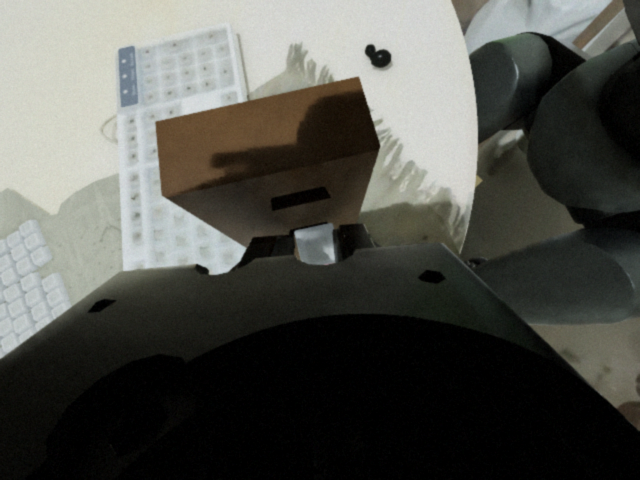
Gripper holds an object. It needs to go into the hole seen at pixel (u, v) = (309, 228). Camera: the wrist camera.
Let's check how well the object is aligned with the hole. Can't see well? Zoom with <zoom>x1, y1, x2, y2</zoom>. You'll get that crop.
<zoom>240, 150, 370, 280</zoom>
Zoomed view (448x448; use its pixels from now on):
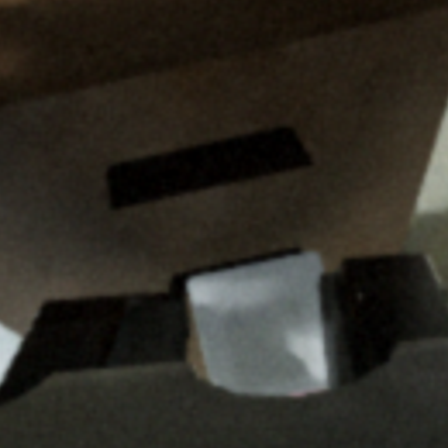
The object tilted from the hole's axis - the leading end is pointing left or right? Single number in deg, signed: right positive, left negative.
0.0
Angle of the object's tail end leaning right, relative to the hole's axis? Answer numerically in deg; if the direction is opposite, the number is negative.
0.0
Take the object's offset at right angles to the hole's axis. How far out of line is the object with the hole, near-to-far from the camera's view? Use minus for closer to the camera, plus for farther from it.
-13.3 mm
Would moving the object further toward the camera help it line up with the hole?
No
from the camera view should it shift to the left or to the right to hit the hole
to the left
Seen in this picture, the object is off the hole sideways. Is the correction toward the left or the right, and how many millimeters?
Toward the left, 1.7 mm
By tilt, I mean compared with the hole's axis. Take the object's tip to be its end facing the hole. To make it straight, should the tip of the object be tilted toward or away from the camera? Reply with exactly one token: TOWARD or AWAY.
AWAY
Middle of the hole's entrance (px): (238, 271)
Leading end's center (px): (252, 268)
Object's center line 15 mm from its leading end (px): (279, 390)
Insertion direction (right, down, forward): [-0.22, -0.95, 0.23]
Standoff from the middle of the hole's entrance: 3.8 mm
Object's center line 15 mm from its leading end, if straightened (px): (280, 395)
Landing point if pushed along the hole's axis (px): (245, 237)
